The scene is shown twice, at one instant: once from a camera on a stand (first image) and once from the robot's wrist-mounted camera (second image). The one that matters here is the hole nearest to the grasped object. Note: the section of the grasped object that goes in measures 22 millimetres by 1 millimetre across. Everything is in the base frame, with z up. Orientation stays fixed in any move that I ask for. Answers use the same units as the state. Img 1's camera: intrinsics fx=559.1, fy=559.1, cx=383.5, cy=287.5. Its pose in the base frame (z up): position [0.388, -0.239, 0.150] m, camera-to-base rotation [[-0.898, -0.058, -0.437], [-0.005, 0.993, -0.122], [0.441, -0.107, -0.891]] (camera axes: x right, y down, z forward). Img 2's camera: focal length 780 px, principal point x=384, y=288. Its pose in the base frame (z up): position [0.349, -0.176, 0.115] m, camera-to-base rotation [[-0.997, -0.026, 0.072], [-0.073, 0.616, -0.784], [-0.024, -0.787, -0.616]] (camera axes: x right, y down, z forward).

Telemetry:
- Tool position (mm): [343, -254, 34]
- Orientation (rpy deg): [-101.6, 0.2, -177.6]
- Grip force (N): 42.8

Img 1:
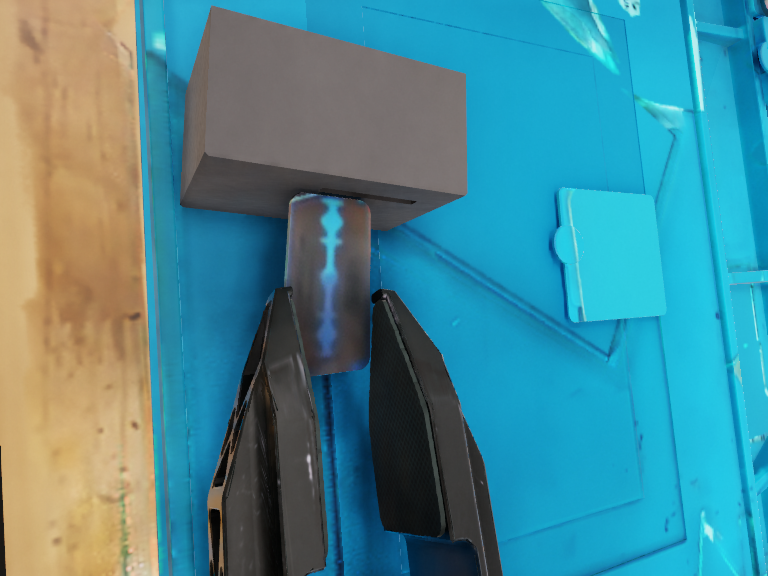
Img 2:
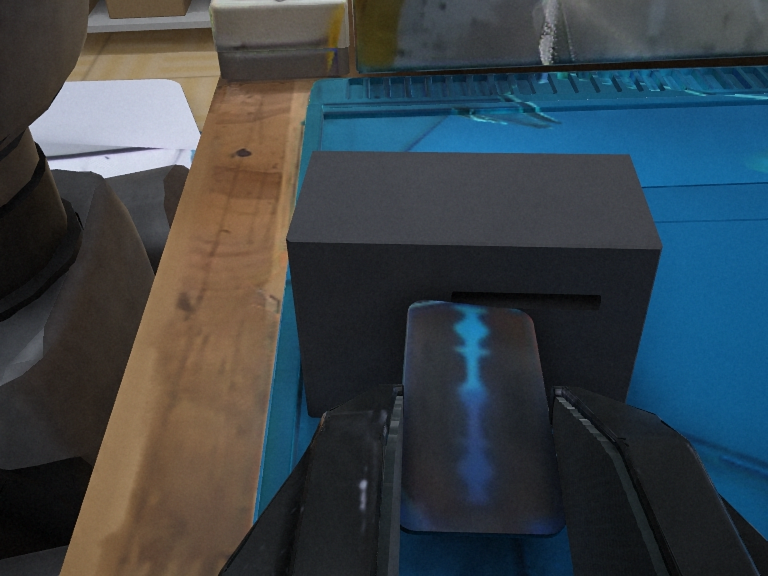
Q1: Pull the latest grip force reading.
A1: 42.8 N
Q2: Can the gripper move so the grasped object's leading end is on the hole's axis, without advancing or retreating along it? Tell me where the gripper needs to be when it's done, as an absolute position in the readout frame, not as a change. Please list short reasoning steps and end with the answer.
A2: Now at [343, -254, 34]
Move by [-9, 0, 0]
x: 343 - 9 = 334
y: -254 + 0 = -254
z: 34 + 0 = 34
Answer: [334, -254, 34]
